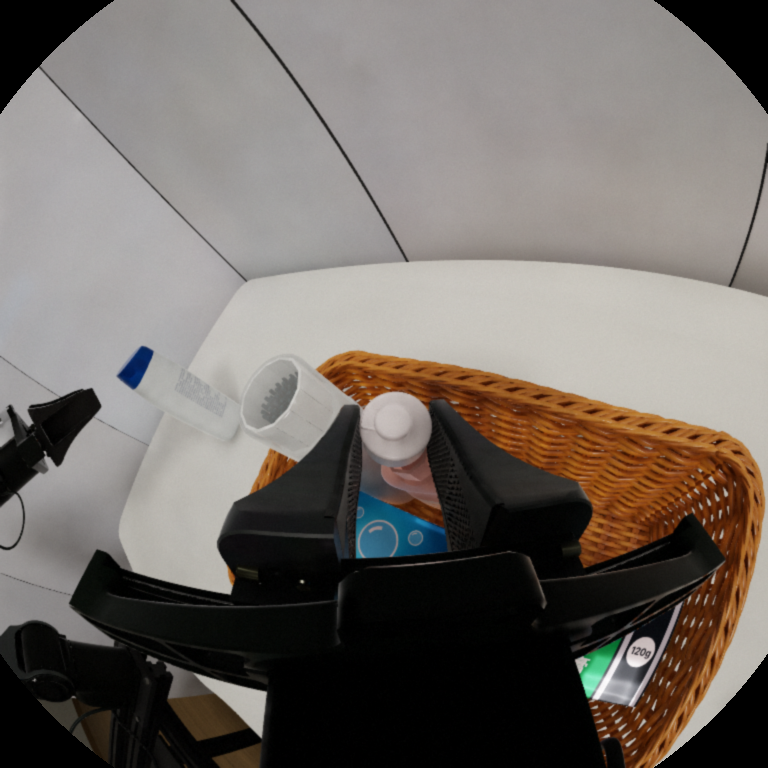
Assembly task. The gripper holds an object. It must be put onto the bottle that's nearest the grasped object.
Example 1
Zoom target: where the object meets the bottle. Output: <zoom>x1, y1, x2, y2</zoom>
<zoom>330, 390, 440, 500</zoom>
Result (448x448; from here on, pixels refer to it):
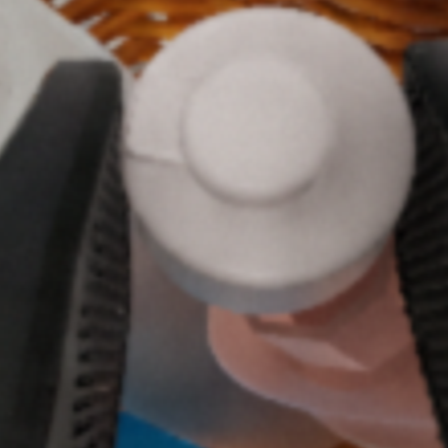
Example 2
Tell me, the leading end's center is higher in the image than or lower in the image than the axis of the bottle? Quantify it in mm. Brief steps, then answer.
Leading end at (264, 186), bottle at (308, 248)
Gap along the axis ≈ 11.4 mm
Pushed straight on, it lands at (310, 224)
Its miss has a component of 23.4 px toward the top of the picture
Scale that way ≈ 9.18 px/mm
Offset = 23.4 / 9.18 = 2.5 mm
=> Higher, 2.5 mm
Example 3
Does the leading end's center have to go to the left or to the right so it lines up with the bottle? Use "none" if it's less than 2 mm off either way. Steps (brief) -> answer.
Leading end at (264, 186), bottle at (308, 248)
Gap along the axis ≈ 11.4 mm
Pushed straight on, it lands at (310, 224)
Its miss has a component of 2.7 px to the right
Scale that way ≈ 9.24 px/mm
Offset = 2.7 / 9.24 = 0.3 mm
=> none
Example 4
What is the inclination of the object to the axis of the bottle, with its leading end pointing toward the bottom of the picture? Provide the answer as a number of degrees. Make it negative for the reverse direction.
-7
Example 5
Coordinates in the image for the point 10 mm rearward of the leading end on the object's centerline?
(266, 155)
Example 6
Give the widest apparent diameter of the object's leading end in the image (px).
268 px
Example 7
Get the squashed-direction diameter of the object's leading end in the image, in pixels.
255 px
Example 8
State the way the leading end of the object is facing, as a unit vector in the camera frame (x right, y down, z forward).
[0.01, 0.42, 0.91]
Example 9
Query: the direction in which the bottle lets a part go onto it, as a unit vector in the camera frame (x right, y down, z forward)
[0.44, 0.47, 0.76]
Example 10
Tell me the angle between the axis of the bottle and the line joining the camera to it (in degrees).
29°
